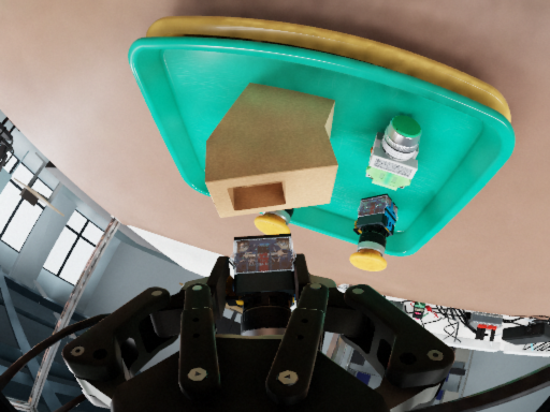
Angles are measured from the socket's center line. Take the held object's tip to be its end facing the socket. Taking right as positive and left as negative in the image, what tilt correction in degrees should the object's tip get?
-4°
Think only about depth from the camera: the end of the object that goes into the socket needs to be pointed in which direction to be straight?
Toward the camera
